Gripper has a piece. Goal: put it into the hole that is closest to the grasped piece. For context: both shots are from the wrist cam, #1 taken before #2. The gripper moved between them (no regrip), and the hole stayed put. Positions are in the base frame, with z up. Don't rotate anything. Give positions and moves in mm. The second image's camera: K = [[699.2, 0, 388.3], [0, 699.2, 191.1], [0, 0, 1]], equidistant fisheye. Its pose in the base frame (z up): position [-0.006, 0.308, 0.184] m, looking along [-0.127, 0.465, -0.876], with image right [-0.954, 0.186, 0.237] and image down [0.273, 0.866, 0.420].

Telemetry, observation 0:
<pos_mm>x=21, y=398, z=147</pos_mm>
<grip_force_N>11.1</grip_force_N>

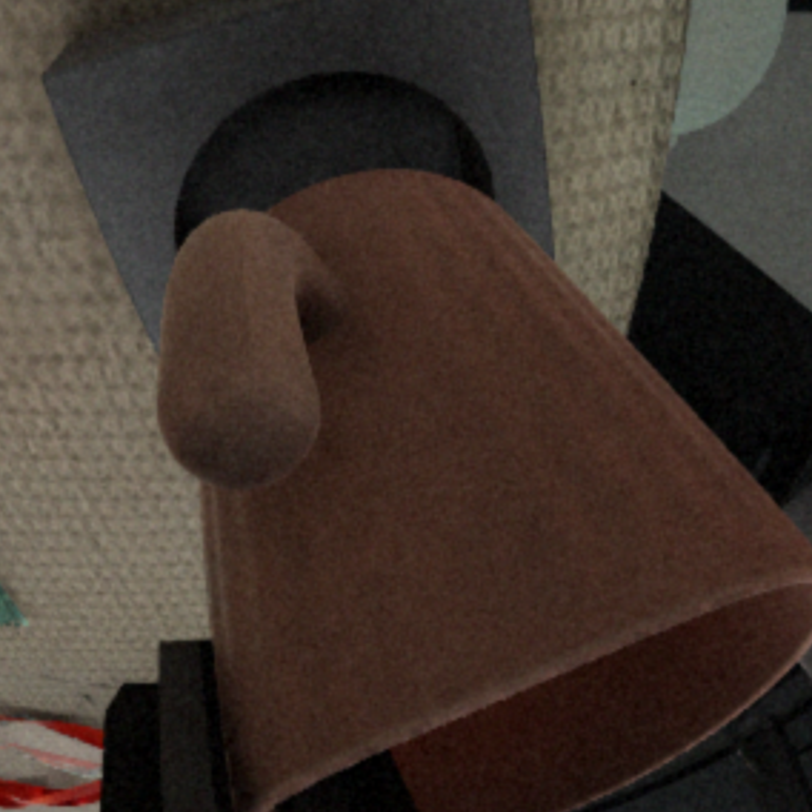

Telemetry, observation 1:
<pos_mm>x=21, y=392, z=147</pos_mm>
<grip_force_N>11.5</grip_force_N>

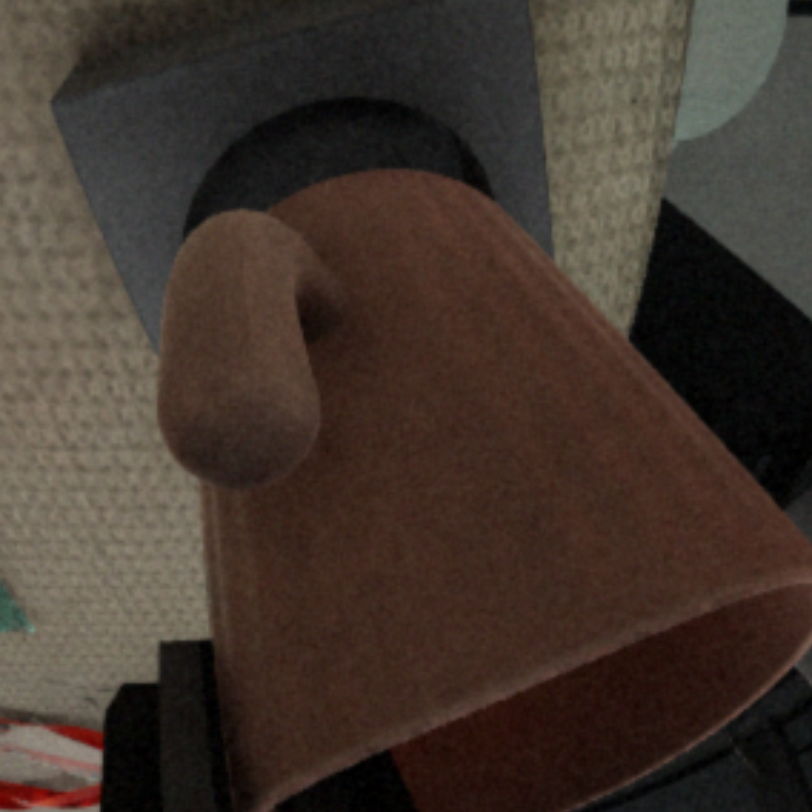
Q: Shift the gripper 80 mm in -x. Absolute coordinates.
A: x=-59, y=392, z=147
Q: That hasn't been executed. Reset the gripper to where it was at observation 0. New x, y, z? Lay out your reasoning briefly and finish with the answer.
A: Now at x=21, y=392, z=147
Move by x=0, y=6, z=0
x: 21 + 0 = 21
y: 392 + 6 = 398
z: 147 + 0 = 147
So: x=21, y=398, z=147
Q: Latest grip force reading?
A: 11.5 N
